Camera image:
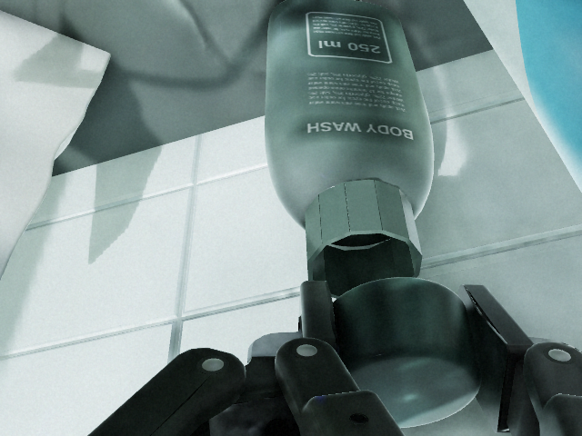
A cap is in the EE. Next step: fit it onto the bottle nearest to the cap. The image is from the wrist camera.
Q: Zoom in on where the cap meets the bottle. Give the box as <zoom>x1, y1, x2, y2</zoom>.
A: <zoom>260, 180, 500, 420</zoom>
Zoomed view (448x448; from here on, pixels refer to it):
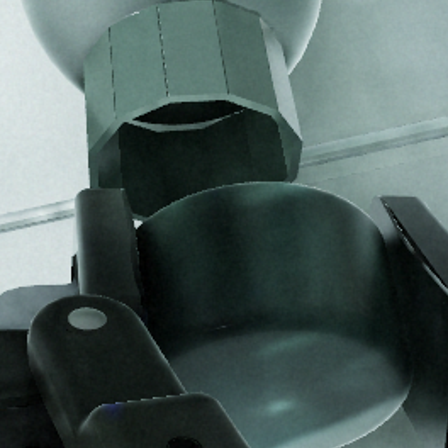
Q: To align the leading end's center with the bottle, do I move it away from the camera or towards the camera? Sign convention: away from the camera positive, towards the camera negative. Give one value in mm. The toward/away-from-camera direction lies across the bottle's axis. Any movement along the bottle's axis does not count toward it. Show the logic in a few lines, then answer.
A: Leading end at (249, 256), bottle at (194, 165)
Gap along the axis ≈ 15.6 mm
Pushed straight on, it lands at (234, 171)
Its miss has a component of 11.8 px away from the camera
Scale that way ≈ 4.04 px/mm
Offset = 11.8 / 4.04 = 2.9 mm
Final answer: -2.9
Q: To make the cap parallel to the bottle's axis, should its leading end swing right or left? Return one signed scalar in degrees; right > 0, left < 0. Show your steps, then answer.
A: Leading end at (249, 256)
20 mm back along its center line: (268, 378)
If it were straight, that would be at (271, 383)
The difference has a component of 1.8 px left
At about 7.69 px/mm, that's 1.8 / 7.69 = 0.2 mm
Its rear end leans asin(0.2 / 20) = 1° that way, so its leading end points right
Final answer: -1
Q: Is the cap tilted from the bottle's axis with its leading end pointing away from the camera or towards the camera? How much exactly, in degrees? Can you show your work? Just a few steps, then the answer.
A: Leading end at (249, 256)
20 mm back along its center line: (268, 378)
If it were straight, that would be at (271, 383)
The difference has a component of 5.1 px towards the camera
At about 3.65 px/mm, that's 5.1 / 3.65 = 1.4 mm
Its rear end leans asin(1.4 / 20) = 4° that way, so its leading end points away from the camera
Final answer: away, 4°
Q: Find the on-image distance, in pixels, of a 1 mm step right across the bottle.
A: 6.6
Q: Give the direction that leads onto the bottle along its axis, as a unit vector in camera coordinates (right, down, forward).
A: [-0.03, -0.72, 0.69]
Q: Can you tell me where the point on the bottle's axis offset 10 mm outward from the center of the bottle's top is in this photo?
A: (201, 218)
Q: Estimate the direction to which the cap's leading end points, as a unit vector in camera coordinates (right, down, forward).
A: [0.00, -0.68, 0.74]
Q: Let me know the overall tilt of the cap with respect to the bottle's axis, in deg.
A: 4°
